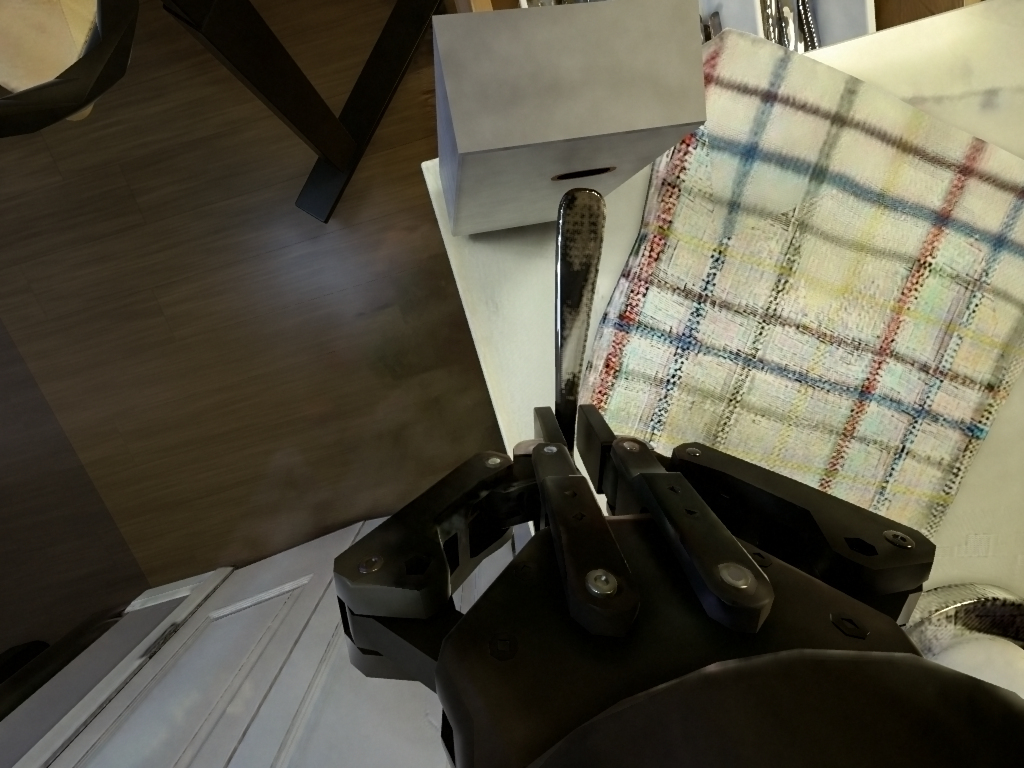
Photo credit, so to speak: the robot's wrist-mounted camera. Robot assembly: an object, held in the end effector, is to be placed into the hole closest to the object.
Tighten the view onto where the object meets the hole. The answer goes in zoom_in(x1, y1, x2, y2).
zoom_in(440, 120, 680, 360)
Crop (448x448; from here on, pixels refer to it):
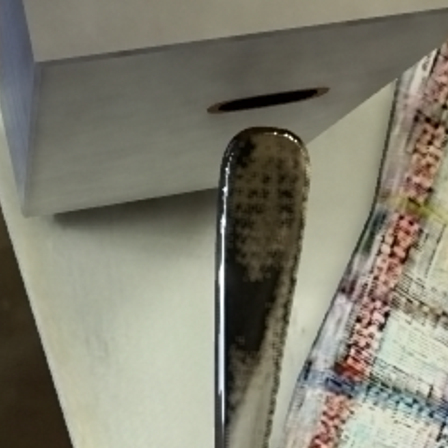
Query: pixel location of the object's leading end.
(269, 126)
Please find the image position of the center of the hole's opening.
(267, 100)
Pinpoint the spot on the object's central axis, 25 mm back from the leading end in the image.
(258, 257)
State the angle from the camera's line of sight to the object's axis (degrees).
78
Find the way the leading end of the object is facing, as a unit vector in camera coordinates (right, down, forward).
[0.05, -0.96, -0.26]
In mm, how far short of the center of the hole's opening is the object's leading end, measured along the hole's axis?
5.3 mm
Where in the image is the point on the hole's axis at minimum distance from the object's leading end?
(271, 128)
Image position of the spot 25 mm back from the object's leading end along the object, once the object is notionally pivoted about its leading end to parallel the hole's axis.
(286, 254)
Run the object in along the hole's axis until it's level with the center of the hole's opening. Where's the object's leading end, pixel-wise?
(266, 98)
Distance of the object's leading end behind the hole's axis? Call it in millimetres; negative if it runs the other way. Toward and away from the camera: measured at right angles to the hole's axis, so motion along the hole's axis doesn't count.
-1.8
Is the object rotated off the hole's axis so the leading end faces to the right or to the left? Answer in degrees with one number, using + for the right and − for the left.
13
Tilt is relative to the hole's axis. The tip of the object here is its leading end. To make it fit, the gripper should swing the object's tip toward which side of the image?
Left
